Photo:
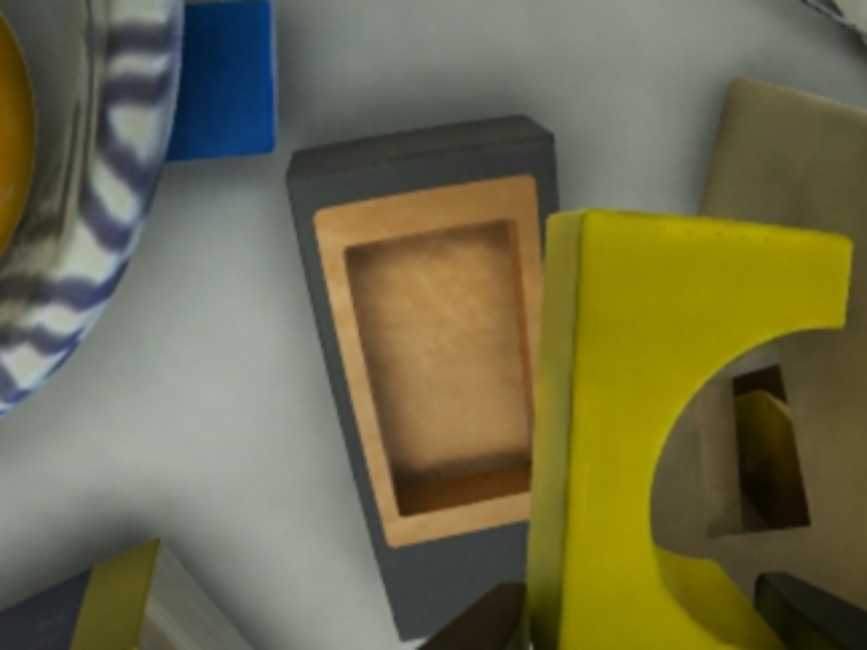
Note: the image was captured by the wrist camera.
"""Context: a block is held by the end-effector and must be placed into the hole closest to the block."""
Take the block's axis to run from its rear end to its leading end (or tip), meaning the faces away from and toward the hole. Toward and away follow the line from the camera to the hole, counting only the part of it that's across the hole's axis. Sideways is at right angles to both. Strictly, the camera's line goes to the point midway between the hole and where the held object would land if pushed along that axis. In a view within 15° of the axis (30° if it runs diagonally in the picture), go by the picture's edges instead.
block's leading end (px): x=636, y=432
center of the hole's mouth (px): x=451, y=380
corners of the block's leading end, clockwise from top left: x=545, y=212, x=754, y=230, x=706, y=615, x=522, y=618
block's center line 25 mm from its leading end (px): x=684, y=491
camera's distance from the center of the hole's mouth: 15.5 cm
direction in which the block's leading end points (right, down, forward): [-0.11, -0.31, 0.94]
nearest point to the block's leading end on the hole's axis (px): x=498, y=531
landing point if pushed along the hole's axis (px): x=552, y=304
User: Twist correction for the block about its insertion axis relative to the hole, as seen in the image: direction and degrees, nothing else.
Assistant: counterclockwise 11°
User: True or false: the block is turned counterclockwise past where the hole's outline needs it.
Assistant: False
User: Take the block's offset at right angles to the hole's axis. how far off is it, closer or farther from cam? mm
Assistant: closer, 6.1 mm
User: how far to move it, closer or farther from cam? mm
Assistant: farther, 6.1 mm
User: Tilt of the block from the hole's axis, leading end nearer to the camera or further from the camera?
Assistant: further
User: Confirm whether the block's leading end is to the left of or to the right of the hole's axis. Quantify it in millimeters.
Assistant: right, 24.4 mm
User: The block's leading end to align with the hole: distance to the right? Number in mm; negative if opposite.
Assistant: -24.4
